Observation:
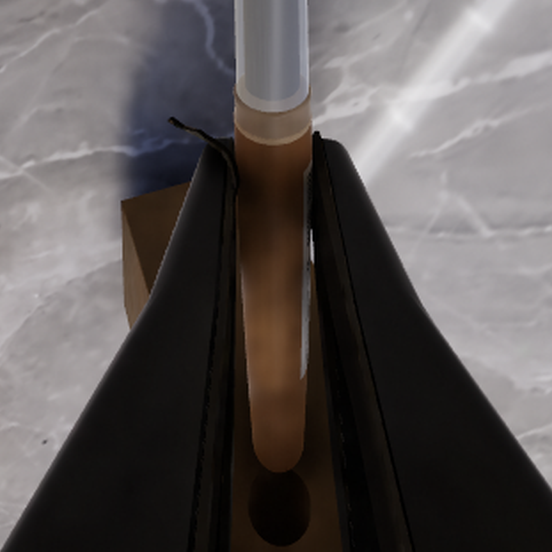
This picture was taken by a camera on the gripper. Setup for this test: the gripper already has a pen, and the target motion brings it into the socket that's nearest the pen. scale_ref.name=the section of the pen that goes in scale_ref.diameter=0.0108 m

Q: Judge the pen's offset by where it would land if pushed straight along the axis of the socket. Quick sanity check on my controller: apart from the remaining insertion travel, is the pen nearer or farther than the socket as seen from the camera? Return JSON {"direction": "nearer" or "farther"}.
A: {"direction": "farther"}
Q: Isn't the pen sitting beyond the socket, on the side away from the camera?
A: Yes
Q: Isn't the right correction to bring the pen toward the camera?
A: Yes
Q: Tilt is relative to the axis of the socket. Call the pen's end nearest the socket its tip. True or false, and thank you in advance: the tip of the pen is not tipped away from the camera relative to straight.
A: False
